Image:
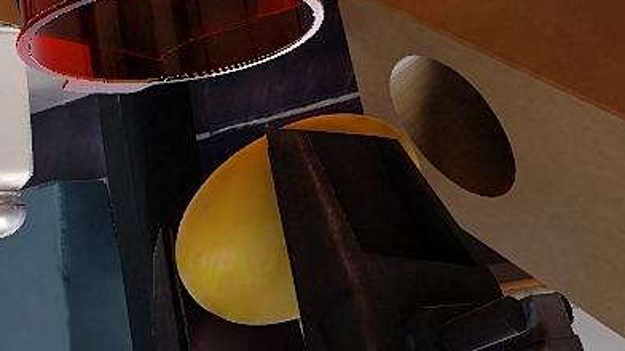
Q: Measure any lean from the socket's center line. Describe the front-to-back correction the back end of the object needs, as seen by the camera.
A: Leaning toward the camera
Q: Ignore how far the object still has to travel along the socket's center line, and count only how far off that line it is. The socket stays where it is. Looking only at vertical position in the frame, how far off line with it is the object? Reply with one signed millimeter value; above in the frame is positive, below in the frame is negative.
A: +2.7 mm
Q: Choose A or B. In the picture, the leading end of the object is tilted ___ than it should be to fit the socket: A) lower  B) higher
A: A
